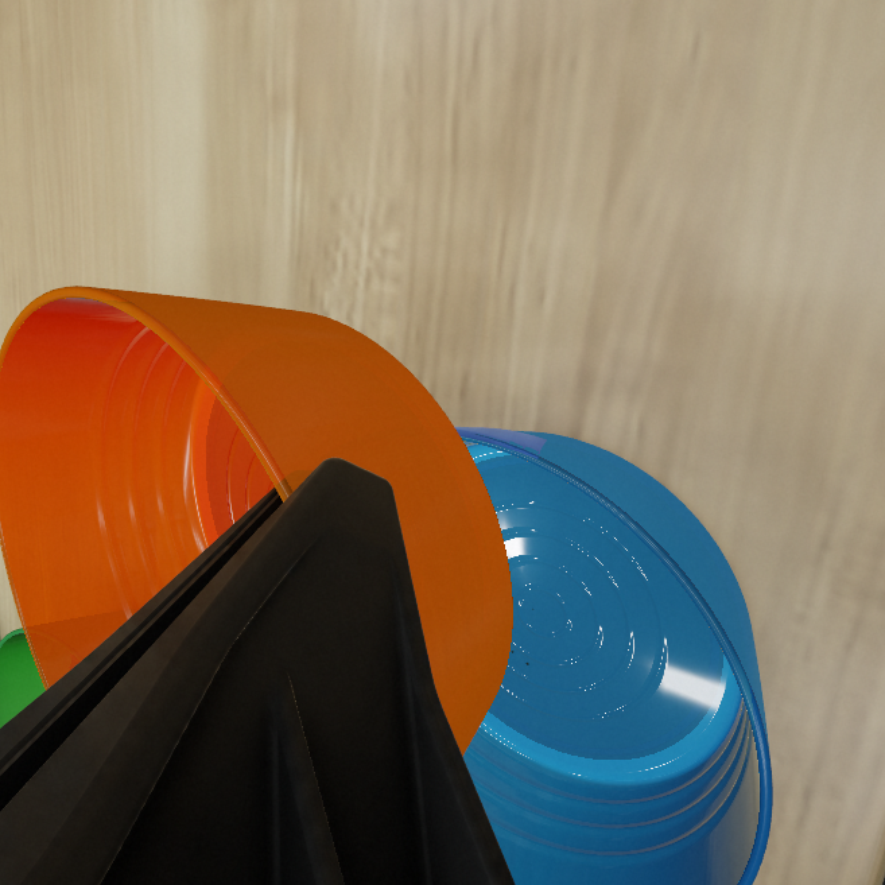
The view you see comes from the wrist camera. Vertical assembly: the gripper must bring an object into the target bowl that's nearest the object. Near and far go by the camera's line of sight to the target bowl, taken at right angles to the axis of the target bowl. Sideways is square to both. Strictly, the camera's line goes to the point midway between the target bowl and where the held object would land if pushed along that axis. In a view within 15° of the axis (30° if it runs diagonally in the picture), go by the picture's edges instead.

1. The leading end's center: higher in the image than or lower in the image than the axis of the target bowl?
Higher
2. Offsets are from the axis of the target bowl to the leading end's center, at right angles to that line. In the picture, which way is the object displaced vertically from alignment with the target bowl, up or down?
Up
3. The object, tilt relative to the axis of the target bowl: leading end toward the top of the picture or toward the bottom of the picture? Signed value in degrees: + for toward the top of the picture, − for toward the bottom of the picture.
-4
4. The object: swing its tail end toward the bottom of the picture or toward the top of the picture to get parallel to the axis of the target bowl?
Down
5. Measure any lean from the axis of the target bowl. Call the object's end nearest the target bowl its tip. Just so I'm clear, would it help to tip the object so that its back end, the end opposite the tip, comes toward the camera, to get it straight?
Yes
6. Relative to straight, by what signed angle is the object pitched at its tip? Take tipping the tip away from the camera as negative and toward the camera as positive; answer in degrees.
+8°
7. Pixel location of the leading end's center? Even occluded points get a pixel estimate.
(324, 529)
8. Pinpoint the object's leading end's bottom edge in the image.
(456, 738)
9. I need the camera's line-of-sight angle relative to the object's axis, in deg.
53°
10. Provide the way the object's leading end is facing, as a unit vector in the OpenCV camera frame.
[0.75, -0.22, 0.62]
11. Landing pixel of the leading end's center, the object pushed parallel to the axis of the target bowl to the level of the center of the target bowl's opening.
(366, 506)
